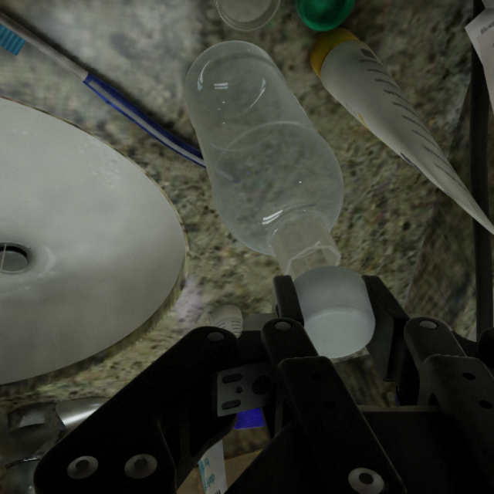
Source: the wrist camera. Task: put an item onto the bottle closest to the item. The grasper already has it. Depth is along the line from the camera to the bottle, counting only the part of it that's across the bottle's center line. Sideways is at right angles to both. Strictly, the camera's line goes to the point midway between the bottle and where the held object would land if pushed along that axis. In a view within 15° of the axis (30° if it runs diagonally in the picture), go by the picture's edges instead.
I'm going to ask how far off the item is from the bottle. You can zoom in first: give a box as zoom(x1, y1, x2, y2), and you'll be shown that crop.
zoom(260, 220, 430, 390)
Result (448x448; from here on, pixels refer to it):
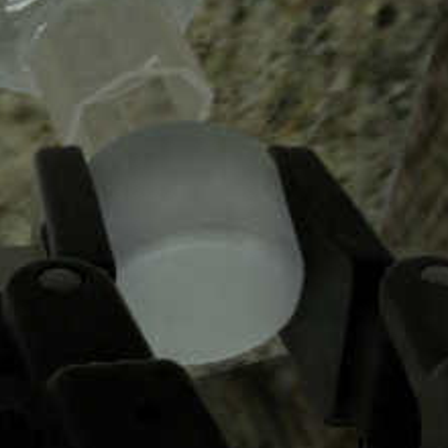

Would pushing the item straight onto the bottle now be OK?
Not yet. Tilt the item's back end 9° right and 10° to the far side, pivoting on its leading end. Then push it straight on.

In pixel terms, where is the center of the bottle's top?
(138, 122)

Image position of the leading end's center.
(174, 196)

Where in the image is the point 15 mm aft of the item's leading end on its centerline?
(191, 279)

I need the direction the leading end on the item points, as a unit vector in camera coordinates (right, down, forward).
[-0.02, -0.64, 0.77]

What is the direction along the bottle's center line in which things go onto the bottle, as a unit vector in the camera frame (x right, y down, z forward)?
[-0.22, -0.70, 0.68]

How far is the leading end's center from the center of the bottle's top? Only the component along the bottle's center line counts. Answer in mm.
14.6 mm

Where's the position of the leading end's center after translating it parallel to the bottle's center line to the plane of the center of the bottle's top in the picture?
(140, 120)

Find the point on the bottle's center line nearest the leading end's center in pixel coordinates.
(172, 198)

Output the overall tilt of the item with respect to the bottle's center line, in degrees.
13°
